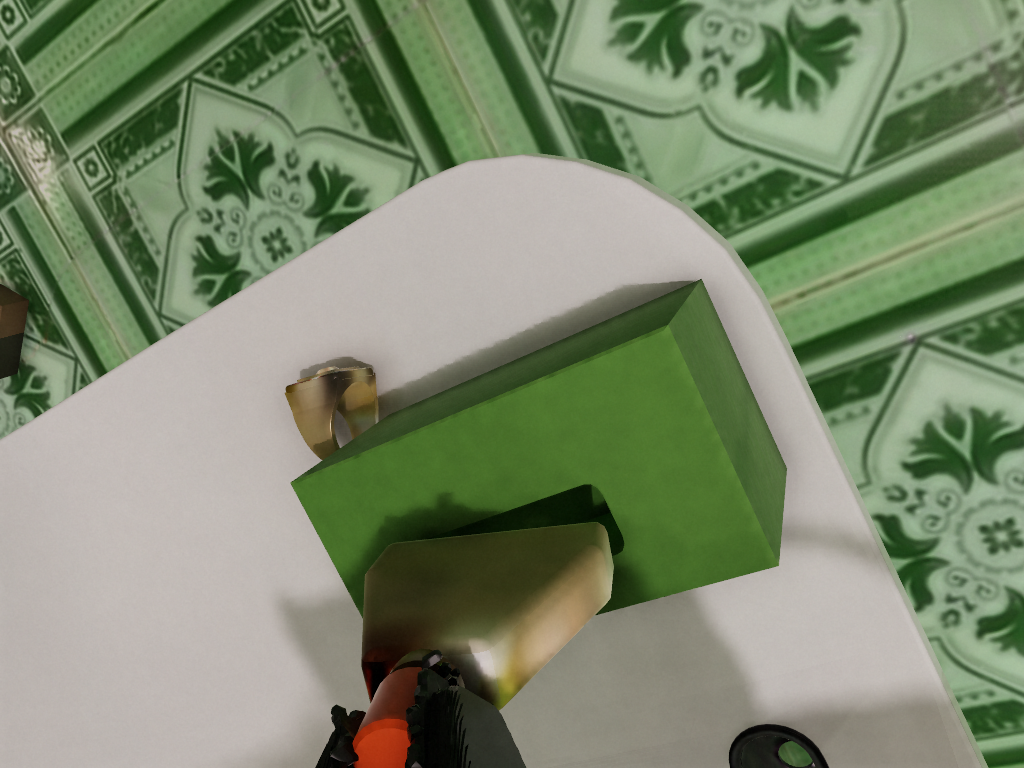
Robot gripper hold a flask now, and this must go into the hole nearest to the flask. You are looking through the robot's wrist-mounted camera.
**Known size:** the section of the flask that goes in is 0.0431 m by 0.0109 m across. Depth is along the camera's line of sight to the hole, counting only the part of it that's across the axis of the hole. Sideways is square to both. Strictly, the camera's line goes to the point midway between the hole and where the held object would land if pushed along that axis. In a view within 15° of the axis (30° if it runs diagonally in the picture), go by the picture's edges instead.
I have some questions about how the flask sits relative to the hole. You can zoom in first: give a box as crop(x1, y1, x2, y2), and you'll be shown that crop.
crop(200, 148, 820, 768)
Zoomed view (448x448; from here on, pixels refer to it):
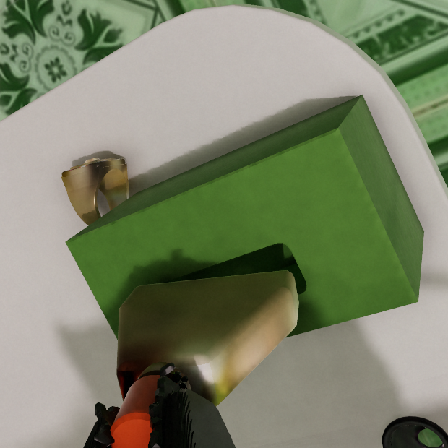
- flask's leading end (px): (215, 294)
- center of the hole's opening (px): (218, 291)
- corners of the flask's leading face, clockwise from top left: (135, 283), (293, 267), (300, 306), (144, 320)
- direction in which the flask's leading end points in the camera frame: [0.22, -0.22, 0.95]
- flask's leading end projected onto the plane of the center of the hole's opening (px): (219, 289)

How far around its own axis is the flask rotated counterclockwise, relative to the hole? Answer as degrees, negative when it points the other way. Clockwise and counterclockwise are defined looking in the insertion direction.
-15

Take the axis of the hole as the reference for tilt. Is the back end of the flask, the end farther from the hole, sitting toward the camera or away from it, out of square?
Toward the camera

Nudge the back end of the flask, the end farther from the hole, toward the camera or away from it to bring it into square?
Away from it

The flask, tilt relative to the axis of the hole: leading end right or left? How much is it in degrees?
left, 3°

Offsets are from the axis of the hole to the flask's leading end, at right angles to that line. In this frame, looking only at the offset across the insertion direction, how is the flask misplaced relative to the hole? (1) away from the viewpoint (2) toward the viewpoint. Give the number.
2

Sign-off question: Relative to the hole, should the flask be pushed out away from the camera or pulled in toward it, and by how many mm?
Out away from the camera, 0.6 mm
